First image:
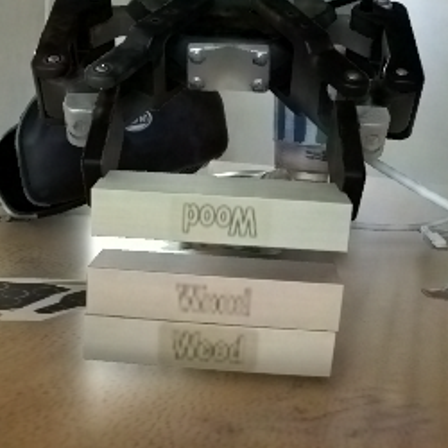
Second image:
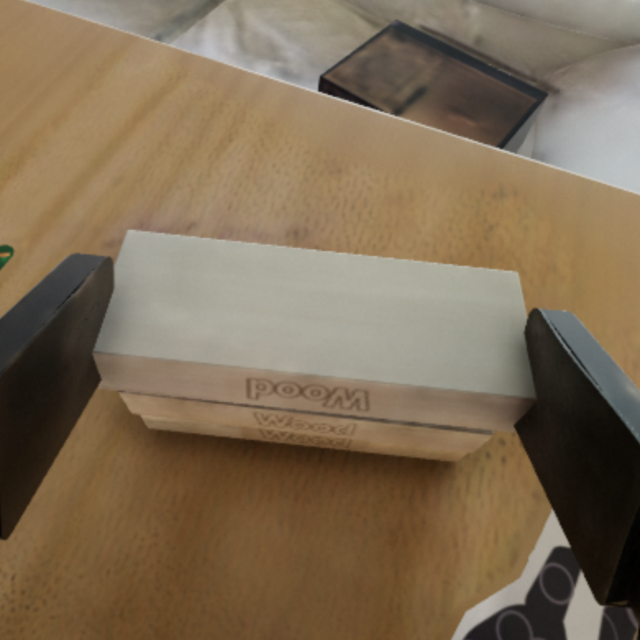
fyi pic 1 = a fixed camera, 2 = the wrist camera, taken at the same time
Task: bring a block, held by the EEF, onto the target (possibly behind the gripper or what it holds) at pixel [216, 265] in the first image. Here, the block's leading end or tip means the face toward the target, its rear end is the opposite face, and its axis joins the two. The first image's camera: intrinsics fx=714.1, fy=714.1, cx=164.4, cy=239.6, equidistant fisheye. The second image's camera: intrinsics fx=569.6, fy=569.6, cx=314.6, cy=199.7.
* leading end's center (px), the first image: (220, 231)
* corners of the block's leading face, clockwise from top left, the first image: (106, 212), (336, 227), (347, 252), (90, 236)
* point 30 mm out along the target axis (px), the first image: (222, 166)
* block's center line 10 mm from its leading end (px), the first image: (221, 199)
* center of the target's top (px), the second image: (311, 355)
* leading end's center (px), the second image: (312, 346)
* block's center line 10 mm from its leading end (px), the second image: (316, 320)
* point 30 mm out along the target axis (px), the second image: (324, 287)
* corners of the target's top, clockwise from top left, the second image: (148, 282), (485, 321), (496, 437), (115, 393)
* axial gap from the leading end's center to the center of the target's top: 10.0 mm
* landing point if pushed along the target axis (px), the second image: (309, 365)
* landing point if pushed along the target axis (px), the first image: (218, 263)
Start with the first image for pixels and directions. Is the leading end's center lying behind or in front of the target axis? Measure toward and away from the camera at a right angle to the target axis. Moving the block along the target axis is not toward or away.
behind
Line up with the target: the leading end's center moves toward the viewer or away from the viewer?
toward
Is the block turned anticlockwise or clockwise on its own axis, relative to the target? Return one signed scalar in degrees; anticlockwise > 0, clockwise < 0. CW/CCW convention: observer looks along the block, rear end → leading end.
0.6
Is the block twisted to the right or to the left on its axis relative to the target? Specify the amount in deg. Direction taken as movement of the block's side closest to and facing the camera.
right, 0.6°
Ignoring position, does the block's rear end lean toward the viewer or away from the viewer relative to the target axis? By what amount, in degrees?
toward, 4.9°
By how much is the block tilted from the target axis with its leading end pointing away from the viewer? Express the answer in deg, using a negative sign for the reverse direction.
4.9
